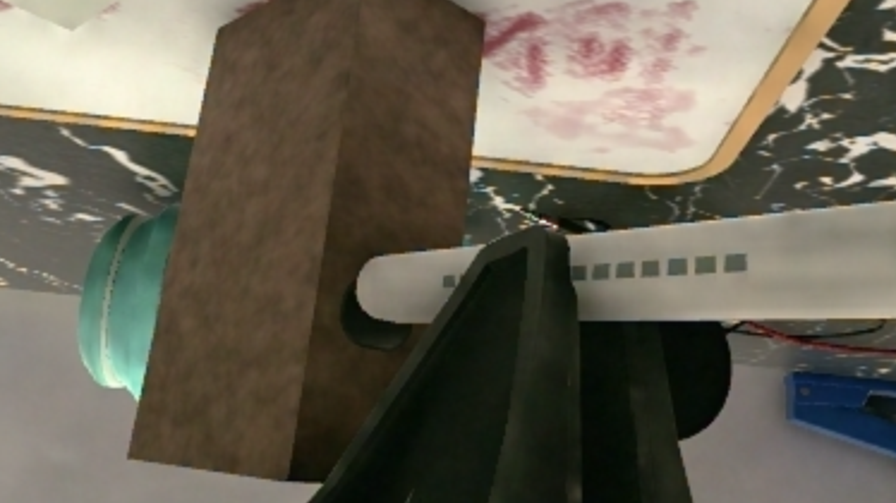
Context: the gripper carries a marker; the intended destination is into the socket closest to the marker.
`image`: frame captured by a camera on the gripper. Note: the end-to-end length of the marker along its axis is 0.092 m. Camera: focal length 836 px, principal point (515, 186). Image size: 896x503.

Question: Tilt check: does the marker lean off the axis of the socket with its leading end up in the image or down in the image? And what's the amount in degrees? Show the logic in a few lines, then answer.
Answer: Leading end at (387, 290)
50 mm back along its center line: (627, 276)
If it were straight, that would be at (645, 263)
The difference has a component of 11.1 px down in the image
At about 8.17 px/mm, that's 11.1 / 8.17 = 1.4 mm
Its back end leans asin(1.4 / 50) = 2° that way, so its leading end points up in the image
Answer: up, 2°
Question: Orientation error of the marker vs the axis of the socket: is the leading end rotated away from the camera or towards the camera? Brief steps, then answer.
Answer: Leading end at (387, 290)
50 mm back along its center line: (627, 276)
If it were straight, that would be at (645, 263)
The difference has a component of 17.7 px towards the camera
At about 4.5 px/mm, that's 17.7 / 4.5 = 3.9 mm
Its back end leans asin(3.9 / 50) = 4° that way, so its leading end points away from the camera
Answer: away
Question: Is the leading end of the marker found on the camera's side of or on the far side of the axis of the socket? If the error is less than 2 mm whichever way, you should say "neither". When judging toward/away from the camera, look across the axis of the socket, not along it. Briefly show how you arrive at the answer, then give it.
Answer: Leading end at (387, 290), socket at (378, 313)
Gap along the axis ≈ 5.8 mm
Pushed straight in, it lands at (364, 292)
Its miss has a component of 11.9 px towards the camera
Scale that way ≈ 4.69 px/mm
Offset = 11.9 / 4.69 = 2.5 mm
Answer: camera's side
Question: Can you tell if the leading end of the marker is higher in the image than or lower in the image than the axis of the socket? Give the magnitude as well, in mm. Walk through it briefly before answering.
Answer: Leading end at (387, 290), socket at (378, 313)
Gap along the axis ≈ 5.8 mm
Pushed straight in, it lands at (364, 292)
Its miss has a component of 22.6 px up in the image
Scale that way ≈ 5.95 px/mm
Offset = 22.6 / 5.95 = 3.8 mm
Answer: higher, 3.8 mm
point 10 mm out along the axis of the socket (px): (417, 310)
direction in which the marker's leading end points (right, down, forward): [-0.69, 0.12, 0.71]
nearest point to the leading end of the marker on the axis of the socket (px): (400, 312)
